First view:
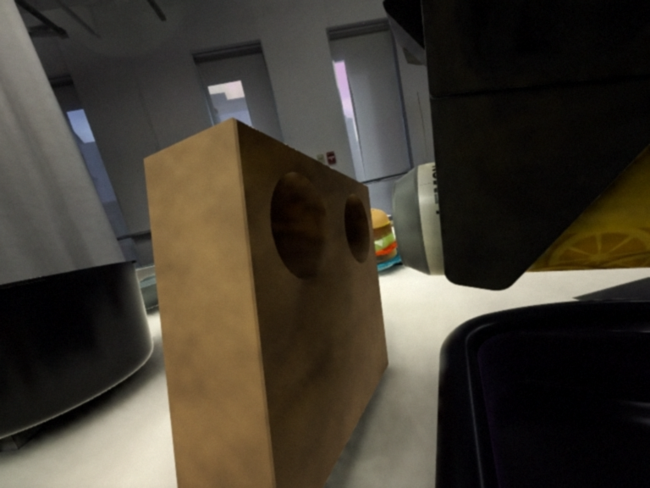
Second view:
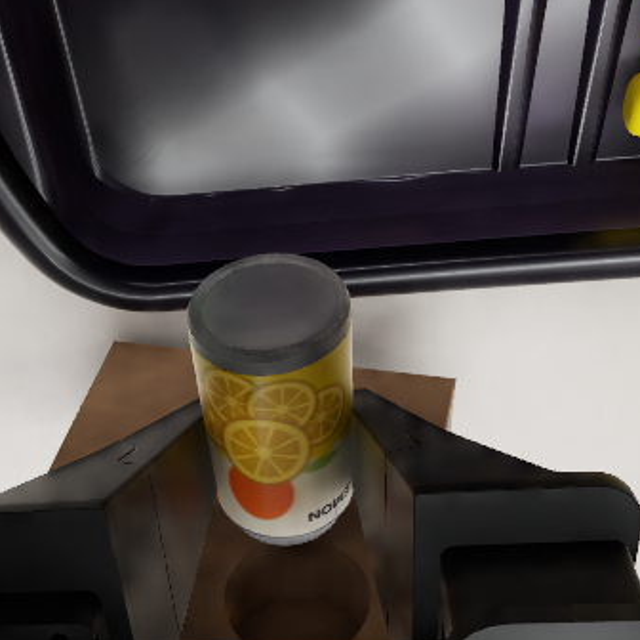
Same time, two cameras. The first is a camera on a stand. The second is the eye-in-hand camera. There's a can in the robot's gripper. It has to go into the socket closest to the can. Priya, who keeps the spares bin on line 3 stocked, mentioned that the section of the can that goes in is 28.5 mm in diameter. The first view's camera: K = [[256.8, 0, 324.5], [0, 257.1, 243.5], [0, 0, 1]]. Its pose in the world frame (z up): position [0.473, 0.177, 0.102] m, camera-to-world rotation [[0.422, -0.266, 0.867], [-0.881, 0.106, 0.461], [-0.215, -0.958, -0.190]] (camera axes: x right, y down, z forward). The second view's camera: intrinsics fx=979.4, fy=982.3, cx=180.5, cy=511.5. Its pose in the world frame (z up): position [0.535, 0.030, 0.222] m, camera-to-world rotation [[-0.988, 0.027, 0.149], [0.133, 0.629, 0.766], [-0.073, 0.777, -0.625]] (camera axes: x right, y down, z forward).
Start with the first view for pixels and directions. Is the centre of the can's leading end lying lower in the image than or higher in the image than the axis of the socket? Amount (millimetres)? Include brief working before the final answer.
Leading end at (401, 224), socket at (305, 226)
Gap along the axis ≈ 29.6 mm
Pushed straight in, it lands at (308, 237)
Its miss has a component of 11.2 px toward the bottom of the picture
Scale that way ≈ 3.11 px/mm
Offset = 11.2 / 3.11 = 3.6 mm
Final answer: 3.6 mm lower
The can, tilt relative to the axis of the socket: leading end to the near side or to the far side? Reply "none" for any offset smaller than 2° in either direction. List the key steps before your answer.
If it were straight, the can would be seen about 80° from end-on
It's seen about 80° from end-on
Its rear end leans 80 - 80 = 0°
Final answer: none
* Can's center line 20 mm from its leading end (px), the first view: (487, 212)
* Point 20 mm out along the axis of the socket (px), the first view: (364, 216)
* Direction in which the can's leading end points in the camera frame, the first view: [-0.89, 0.10, 0.45]
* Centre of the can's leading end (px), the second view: (286, 502)
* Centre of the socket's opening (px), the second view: (296, 596)
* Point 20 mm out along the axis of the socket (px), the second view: (292, 543)
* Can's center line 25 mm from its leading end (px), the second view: (278, 418)
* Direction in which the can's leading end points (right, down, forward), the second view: [0.15, 0.63, 0.76]
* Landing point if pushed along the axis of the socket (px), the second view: (293, 582)
